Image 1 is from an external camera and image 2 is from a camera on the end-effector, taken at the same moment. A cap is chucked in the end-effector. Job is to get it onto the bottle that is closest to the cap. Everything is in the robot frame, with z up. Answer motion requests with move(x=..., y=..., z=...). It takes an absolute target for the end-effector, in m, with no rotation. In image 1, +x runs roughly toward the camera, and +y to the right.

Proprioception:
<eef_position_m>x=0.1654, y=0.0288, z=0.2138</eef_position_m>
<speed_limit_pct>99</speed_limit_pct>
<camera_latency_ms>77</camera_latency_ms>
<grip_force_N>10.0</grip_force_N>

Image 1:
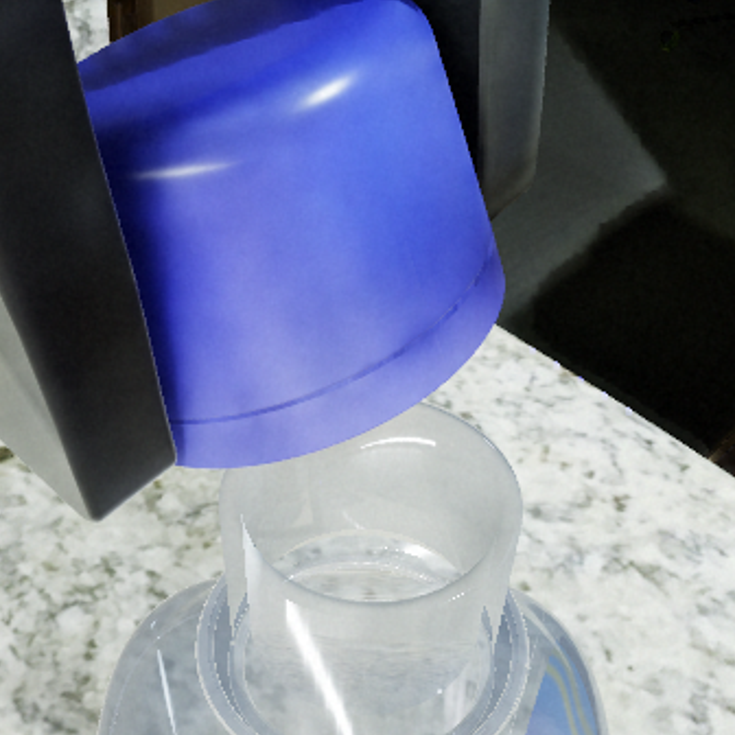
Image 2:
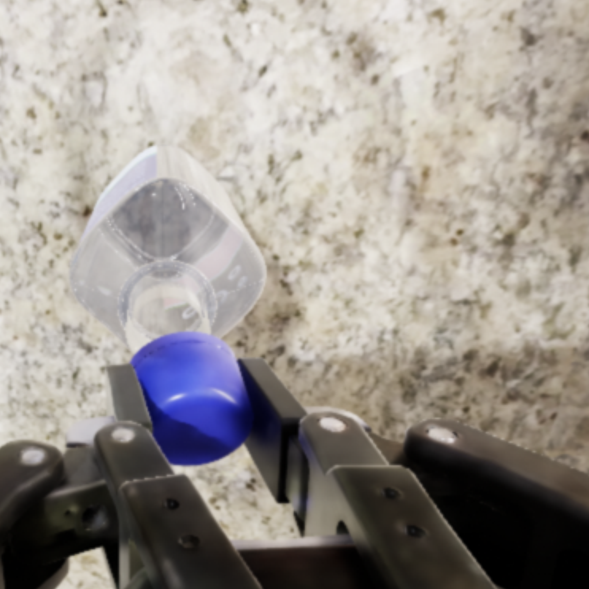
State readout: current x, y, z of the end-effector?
x=0.1654, y=0.0288, z=0.2138
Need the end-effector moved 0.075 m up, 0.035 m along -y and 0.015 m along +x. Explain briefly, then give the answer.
Now at x=0.1654, y=0.0288, z=0.2138
Move by x=0.0150, y=-0.0350, z=0.0750
x: 0.1654 + 0.0150 = 0.1804
y: 0.0288 - 0.0350 = -0.0062
z: 0.2138 + 0.0750 = 0.2888
=> move(x=0.1804, y=-0.0062, z=0.2888)
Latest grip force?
10.0 N
